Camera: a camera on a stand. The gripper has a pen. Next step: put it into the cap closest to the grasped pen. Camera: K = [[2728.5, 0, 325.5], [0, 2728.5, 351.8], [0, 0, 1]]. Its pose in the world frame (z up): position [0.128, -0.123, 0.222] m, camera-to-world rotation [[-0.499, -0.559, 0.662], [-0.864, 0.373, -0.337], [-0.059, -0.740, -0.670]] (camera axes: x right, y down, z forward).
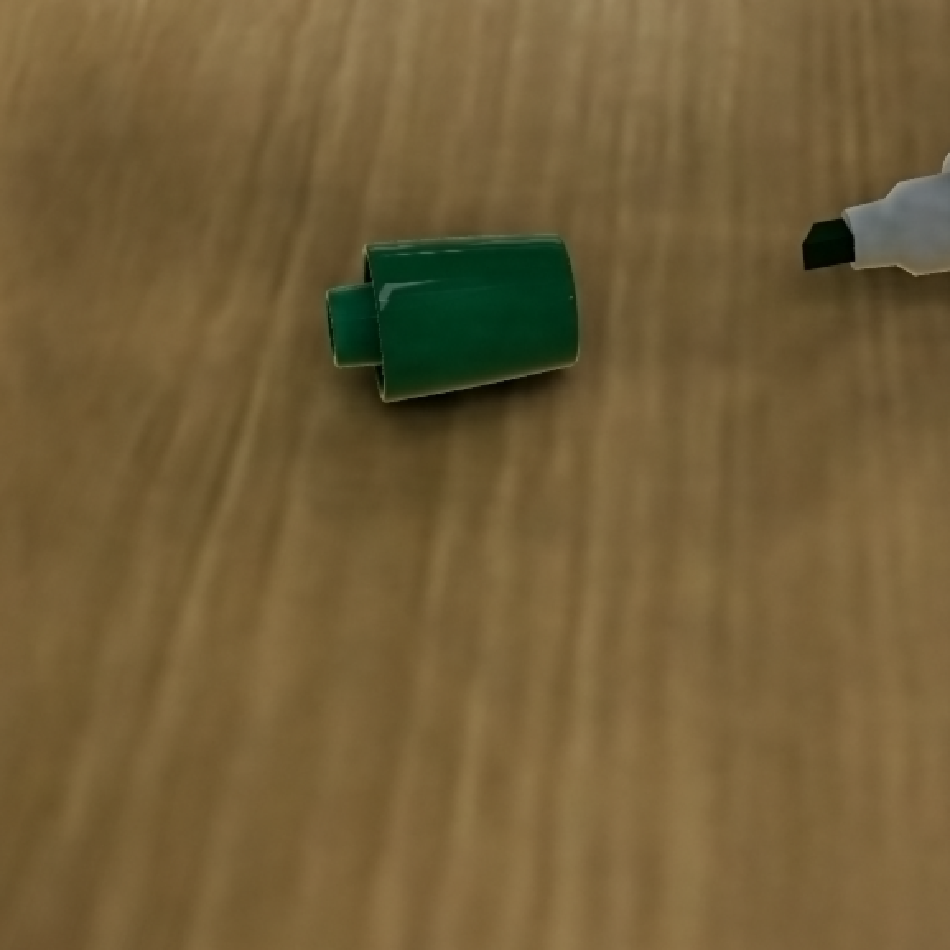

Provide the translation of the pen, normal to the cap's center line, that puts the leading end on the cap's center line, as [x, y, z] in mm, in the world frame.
[-0.2, 0.1, -2.6]
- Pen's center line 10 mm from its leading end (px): x=884, y=237
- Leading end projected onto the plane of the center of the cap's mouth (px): x=566, y=281
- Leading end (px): x=800, y=252
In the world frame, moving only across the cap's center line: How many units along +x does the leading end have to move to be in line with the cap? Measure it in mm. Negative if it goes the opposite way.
0
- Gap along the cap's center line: 28 mm
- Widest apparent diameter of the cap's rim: 114 px
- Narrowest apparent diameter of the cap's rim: 17 px
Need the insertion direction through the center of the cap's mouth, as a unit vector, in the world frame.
[0.39, 0.92, 0.00]
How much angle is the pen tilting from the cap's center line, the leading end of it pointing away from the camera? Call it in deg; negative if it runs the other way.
4
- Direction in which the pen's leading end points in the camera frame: [-0.98, 0.18, 0.03]
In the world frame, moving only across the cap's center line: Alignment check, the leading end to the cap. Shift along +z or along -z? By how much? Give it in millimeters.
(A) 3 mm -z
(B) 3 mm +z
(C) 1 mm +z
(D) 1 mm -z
A
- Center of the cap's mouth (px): x=567, y=299
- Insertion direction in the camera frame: [-0.99, 0.12, -0.05]
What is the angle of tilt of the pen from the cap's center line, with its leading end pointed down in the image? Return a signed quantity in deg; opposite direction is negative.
3
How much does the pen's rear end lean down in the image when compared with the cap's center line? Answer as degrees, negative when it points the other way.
-3
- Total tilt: 6°
